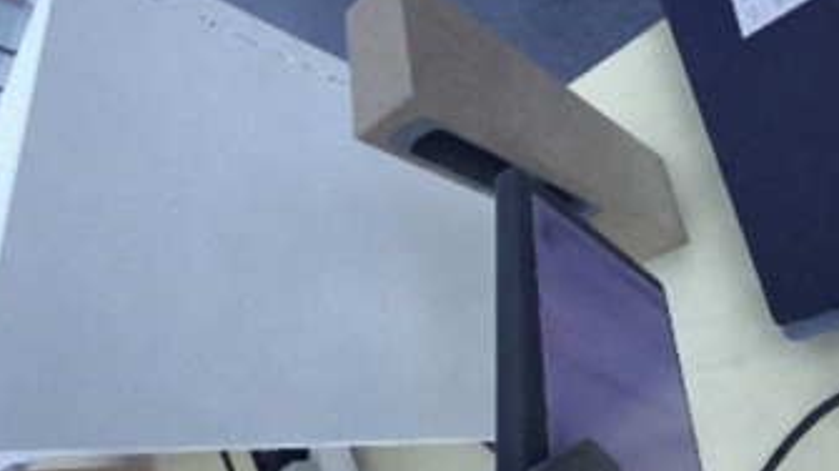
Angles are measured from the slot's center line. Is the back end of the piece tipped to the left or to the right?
left

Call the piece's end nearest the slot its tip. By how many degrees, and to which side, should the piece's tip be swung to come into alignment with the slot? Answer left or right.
5.9 degrees, left

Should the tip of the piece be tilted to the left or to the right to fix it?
The tip should be tilted to the left.

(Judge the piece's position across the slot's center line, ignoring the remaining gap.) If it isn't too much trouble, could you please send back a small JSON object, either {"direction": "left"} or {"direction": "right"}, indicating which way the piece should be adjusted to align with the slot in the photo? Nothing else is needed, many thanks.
{"direction": "left"}

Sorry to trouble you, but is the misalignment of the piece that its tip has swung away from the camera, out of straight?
Yes

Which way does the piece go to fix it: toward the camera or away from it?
Away from the camera, 9 mm.

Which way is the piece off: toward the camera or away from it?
Toward the camera, 9 mm.
